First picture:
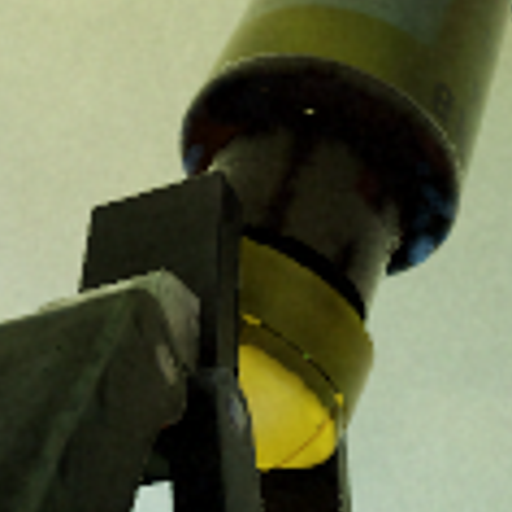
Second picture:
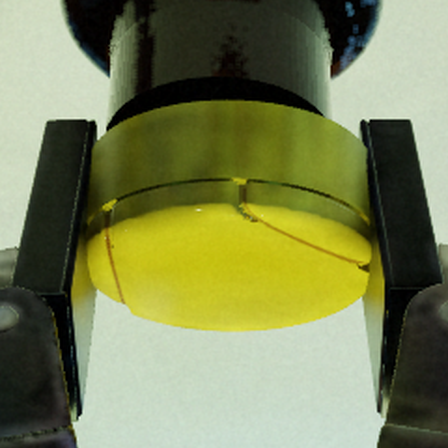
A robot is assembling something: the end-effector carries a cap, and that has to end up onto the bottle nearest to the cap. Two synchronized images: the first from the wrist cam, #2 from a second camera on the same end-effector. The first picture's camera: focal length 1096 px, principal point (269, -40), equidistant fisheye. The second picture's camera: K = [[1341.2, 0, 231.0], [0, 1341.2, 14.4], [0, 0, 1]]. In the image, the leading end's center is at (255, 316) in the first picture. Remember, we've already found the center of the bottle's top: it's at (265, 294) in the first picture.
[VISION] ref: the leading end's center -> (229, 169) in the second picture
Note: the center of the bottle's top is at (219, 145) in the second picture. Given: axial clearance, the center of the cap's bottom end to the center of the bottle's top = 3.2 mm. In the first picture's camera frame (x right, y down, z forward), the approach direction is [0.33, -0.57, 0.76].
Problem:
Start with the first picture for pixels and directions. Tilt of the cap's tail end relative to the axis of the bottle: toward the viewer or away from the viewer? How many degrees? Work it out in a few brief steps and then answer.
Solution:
Leading end at (255, 316)
10 mm back along its center line: (226, 367)
If it were straight, that would be at (232, 367)
The difference has a component of 2.2 px away from the viewer
At about 3.27 px/mm, that's 2.2 / 3.27 = 0.7 mm
Its tail end leans asin(0.7 / 10) = 4° that way, so its leading end points toward the viewer
Answer: 4° away
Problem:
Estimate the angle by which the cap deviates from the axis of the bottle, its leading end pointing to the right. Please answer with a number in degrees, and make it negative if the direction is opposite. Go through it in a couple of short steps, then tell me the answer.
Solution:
Leading end at (255, 316)
10 mm back along its center line: (226, 367)
If it were straight, that would be at (232, 367)
The difference has a component of 6.0 px to the left
At about 6.75 px/mm, that's 6.0 / 6.75 = 0.9 mm
Its tail end leans asin(0.9 / 10) = 5° that way, so its leading end points to the right
Answer: 5
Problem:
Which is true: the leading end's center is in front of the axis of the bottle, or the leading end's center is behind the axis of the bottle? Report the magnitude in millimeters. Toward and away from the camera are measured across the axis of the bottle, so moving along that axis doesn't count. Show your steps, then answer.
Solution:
The first picture: leading end at (255, 316), bottle at (265, 294)
The second picture: leading end at (229, 169), bottle at (219, 145)
Let g be the gap along the axis, d the offset away from the first picture's camera, and s the offset to the right in the first picture
s ≈ -0.1 mm
In the first picture it looks 3.7 mm out along the axis: 0.83 g + 0.55 d = 3.7
In the second picture it looks 1.5 mm across the axis (right is positive): 0.81 d + 0.58 s = 1.5
Solving: g = 3.2 mm, d = 1.9 mm
Answer: 1.9 mm behind
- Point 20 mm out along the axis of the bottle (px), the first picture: (219, 399)
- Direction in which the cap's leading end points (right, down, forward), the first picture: [0.42, -0.58, 0.70]
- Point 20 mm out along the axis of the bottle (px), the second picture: (217, 272)
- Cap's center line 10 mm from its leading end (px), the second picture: (229, 235)
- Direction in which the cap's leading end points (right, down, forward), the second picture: [0.01, -0.84, 0.55]
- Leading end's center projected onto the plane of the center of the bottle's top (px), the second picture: (230, 150)
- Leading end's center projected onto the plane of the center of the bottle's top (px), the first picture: (262, 300)
